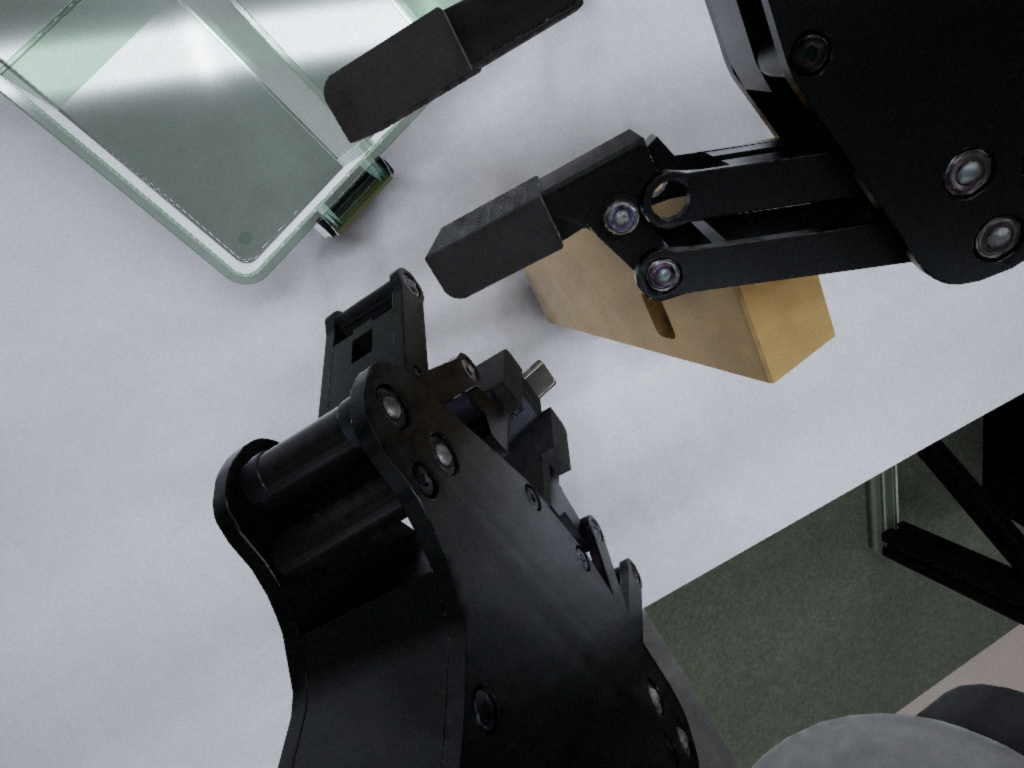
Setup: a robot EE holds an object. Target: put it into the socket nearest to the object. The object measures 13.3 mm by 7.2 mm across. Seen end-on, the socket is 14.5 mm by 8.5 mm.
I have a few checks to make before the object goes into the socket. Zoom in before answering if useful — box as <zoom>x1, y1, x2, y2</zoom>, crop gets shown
<zoom>420, 150, 710, 440</zoom>
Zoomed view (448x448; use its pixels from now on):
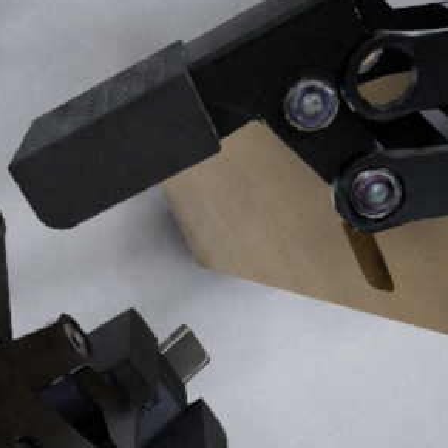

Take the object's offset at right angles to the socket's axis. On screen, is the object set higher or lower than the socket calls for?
higher

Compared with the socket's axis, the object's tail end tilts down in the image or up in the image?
Down

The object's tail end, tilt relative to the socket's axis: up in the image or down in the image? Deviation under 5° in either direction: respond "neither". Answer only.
Down

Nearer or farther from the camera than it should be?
nearer

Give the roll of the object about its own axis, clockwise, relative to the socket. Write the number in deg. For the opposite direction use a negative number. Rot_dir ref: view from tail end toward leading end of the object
1
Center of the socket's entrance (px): (368, 255)
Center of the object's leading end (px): (197, 341)
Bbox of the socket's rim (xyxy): [339, 217, 398, 294]
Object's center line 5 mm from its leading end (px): (175, 362)
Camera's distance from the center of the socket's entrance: 17.0 cm
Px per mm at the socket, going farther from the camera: 2.7
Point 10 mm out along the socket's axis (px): (324, 286)
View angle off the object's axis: 75°
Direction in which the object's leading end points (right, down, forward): [0.72, -0.66, 0.21]
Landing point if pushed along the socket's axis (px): (358, 230)
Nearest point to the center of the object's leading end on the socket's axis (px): (209, 367)
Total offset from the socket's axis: 5.2 mm
